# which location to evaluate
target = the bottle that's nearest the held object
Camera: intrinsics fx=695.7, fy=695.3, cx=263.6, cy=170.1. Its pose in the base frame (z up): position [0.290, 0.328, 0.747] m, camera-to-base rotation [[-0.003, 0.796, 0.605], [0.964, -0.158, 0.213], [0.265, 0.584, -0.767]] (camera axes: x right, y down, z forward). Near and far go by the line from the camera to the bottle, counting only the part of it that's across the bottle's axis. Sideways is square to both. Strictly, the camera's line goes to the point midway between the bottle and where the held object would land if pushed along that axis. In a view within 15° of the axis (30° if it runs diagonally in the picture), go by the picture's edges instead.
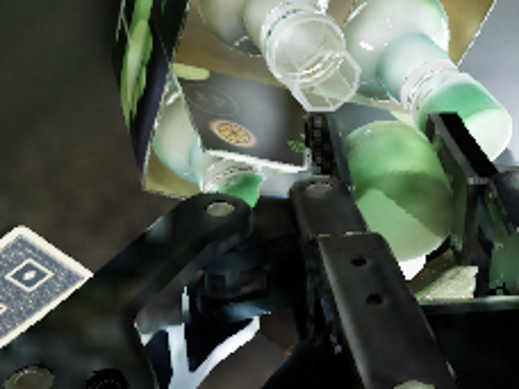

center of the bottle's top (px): (327, 82)
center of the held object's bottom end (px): (382, 165)
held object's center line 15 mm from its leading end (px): (393, 199)
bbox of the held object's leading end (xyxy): [331, 120, 434, 208]
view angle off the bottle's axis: 36°
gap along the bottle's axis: 0.0378 m
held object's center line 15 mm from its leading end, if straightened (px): (408, 204)
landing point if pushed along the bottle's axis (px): (330, 88)

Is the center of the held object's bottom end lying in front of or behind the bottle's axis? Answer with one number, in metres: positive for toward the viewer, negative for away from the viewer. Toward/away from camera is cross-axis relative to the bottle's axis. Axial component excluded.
-0.0026

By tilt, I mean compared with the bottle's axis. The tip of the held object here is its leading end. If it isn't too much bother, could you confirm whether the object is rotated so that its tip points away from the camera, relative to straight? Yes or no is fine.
Yes

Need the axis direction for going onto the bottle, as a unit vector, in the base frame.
[0.00, 0.00, -1.00]

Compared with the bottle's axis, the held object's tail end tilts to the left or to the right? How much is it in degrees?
9° left

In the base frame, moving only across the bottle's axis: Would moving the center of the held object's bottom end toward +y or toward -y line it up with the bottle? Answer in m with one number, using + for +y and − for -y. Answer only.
-0.0010

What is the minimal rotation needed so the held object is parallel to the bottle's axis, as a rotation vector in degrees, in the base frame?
[-15, 6, 0]
